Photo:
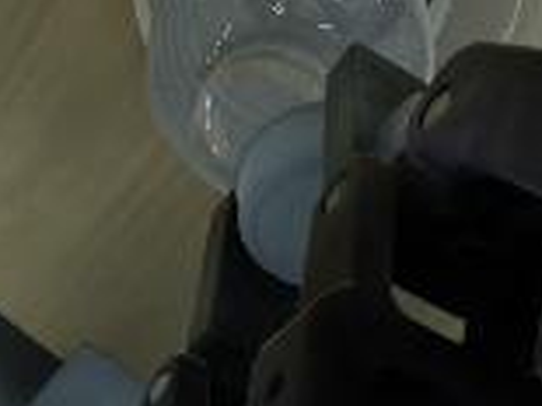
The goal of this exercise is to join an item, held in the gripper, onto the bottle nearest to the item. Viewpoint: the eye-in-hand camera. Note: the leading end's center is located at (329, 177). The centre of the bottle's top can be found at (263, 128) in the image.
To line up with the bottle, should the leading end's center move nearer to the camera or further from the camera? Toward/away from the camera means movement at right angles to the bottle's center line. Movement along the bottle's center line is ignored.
Further
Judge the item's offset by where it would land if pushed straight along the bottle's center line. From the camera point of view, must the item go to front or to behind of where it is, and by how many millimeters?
To behind, 4.2 mm
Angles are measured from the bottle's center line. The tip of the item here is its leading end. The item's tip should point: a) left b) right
b
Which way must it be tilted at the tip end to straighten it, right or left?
right
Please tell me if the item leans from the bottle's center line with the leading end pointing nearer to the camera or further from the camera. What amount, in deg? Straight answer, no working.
Nearer, 14 degrees
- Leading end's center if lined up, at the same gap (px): (242, 180)
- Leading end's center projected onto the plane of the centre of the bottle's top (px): (338, 125)
